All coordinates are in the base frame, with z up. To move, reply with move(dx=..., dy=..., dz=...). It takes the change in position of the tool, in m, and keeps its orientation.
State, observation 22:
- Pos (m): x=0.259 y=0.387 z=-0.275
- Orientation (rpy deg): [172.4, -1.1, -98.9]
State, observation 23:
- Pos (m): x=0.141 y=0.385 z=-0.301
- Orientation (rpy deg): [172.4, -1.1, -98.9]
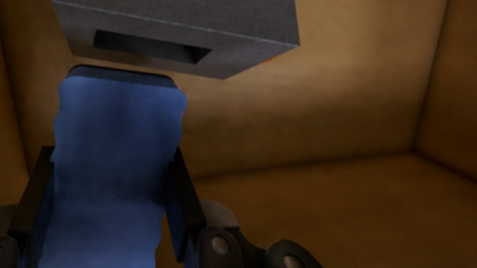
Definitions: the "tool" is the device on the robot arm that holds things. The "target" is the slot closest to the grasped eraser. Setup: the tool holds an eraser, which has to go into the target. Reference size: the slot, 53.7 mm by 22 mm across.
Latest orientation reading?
[172.4, -1.1, -98.9]
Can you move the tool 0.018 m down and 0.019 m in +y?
move(dx=0.000, dy=0.019, dz=-0.018)
